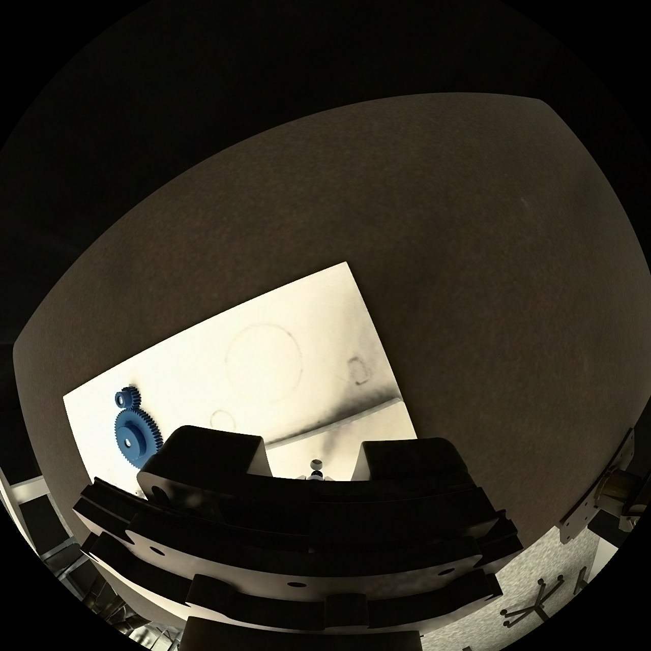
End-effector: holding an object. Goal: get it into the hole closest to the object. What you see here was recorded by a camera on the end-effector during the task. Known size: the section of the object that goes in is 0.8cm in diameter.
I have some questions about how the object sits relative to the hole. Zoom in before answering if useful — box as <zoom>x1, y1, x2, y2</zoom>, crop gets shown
<zoom>260, 420, 360, 520</zoom>
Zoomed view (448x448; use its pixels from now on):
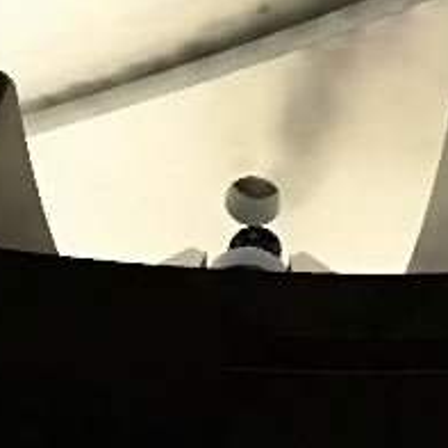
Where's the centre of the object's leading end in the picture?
[255, 248]
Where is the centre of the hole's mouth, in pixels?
[253, 201]
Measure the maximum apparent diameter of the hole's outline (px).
57
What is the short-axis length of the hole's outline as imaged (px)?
49
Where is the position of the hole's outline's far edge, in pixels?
[249, 225]
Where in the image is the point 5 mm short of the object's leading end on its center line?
[253, 259]
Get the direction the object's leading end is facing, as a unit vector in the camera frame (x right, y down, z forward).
[0.03, 0.26, 0.97]
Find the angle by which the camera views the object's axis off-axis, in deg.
19
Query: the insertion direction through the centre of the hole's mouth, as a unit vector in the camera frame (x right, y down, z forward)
[0.04, 0.11, 0.99]
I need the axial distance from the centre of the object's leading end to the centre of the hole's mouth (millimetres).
12.5
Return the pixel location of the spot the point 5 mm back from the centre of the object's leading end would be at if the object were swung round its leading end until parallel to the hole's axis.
[253, 263]
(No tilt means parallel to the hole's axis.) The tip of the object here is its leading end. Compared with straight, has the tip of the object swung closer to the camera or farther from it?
farther
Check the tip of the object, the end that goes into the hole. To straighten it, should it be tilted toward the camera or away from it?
Toward the camera
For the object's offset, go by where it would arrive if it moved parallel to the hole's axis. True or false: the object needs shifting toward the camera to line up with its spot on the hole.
True
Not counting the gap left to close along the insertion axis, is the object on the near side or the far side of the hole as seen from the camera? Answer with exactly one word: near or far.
far
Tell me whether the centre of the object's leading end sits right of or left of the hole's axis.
right
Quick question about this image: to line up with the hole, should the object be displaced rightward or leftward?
It should be displaced leftward.
